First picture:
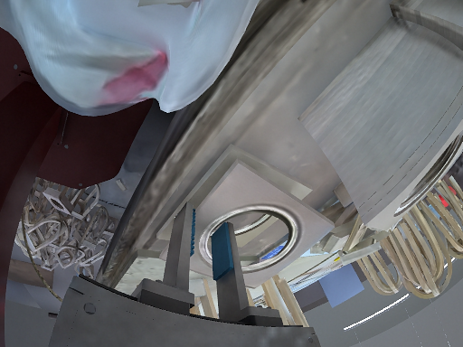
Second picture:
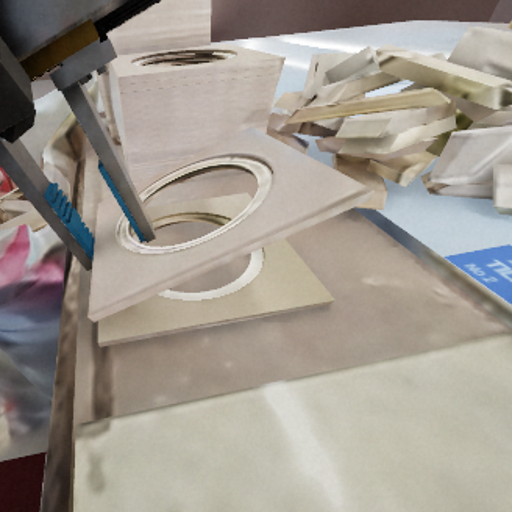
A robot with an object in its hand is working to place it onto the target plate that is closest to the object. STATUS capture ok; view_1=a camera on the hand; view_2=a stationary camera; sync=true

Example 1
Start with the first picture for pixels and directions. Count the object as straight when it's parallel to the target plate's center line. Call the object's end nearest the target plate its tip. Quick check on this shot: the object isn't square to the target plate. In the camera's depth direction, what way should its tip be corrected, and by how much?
Toward the camera, 19°
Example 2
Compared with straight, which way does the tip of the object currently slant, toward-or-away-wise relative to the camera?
Away from the camera
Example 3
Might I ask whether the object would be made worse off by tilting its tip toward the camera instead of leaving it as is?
No
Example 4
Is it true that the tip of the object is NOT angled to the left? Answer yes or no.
yes
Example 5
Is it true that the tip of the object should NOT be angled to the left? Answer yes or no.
no
